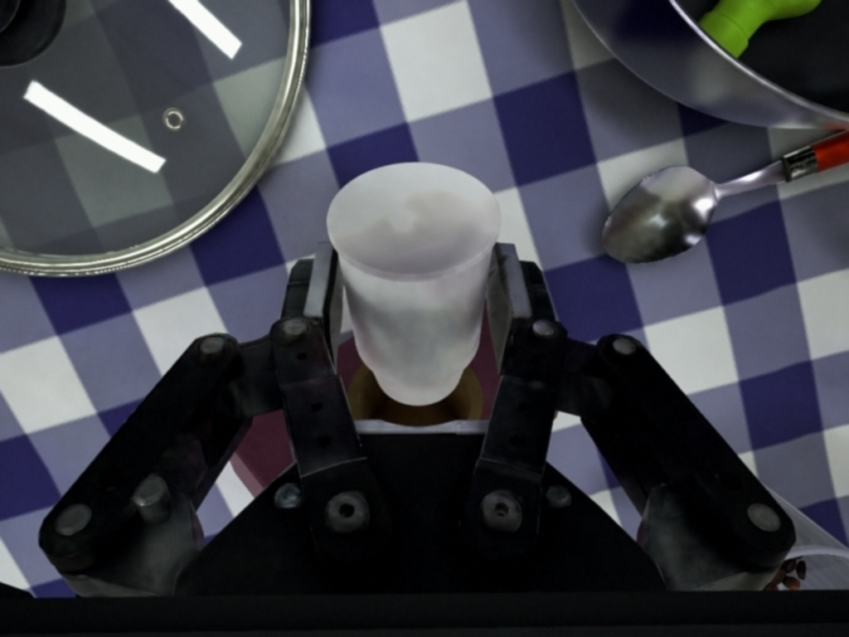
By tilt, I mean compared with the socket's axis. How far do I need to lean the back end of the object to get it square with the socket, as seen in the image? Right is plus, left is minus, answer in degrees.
2°
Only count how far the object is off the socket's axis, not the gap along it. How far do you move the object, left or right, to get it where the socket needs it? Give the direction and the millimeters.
1.0 mm left
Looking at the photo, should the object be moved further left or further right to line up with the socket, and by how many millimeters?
Further left, 1.0 mm
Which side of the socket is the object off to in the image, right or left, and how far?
Right, 1.0 mm
